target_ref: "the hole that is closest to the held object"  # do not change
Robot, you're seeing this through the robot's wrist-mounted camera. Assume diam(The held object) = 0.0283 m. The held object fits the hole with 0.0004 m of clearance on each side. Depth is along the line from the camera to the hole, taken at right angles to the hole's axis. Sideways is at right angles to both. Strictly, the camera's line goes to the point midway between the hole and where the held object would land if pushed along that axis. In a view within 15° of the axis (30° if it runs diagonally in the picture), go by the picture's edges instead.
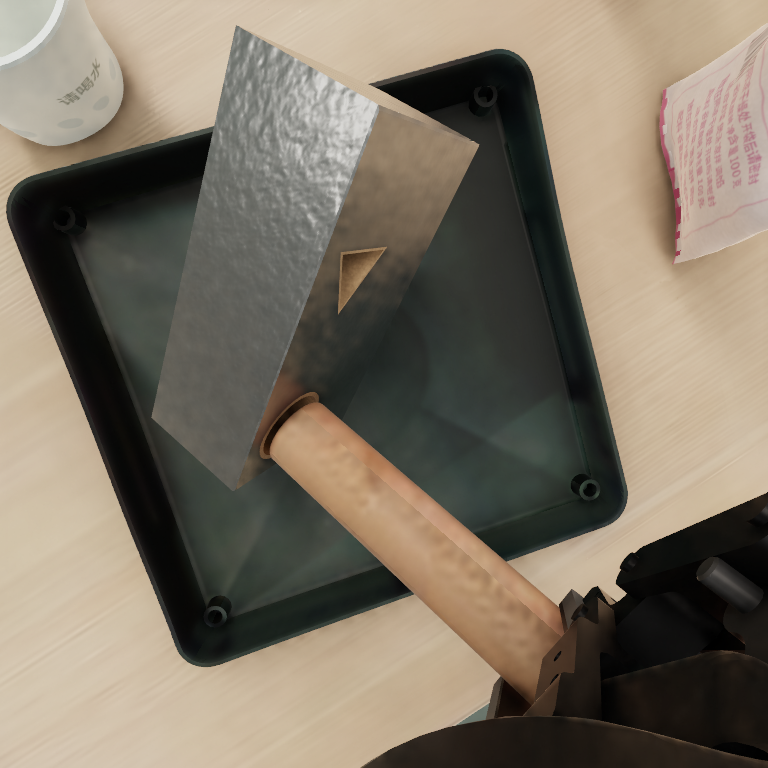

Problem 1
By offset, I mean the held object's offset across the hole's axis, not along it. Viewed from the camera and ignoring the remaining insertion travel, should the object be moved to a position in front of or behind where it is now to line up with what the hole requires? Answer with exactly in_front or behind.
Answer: behind
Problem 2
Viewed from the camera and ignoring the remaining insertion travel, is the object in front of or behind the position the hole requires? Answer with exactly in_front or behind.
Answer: in_front
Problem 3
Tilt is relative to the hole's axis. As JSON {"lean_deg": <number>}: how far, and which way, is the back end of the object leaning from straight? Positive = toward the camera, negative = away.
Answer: {"lean_deg": 3}
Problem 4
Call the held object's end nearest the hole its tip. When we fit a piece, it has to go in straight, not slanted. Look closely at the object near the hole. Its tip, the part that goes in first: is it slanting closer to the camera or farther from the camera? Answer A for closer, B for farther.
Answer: B
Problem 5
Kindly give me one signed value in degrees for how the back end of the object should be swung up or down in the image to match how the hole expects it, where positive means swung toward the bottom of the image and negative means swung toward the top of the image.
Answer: -2°
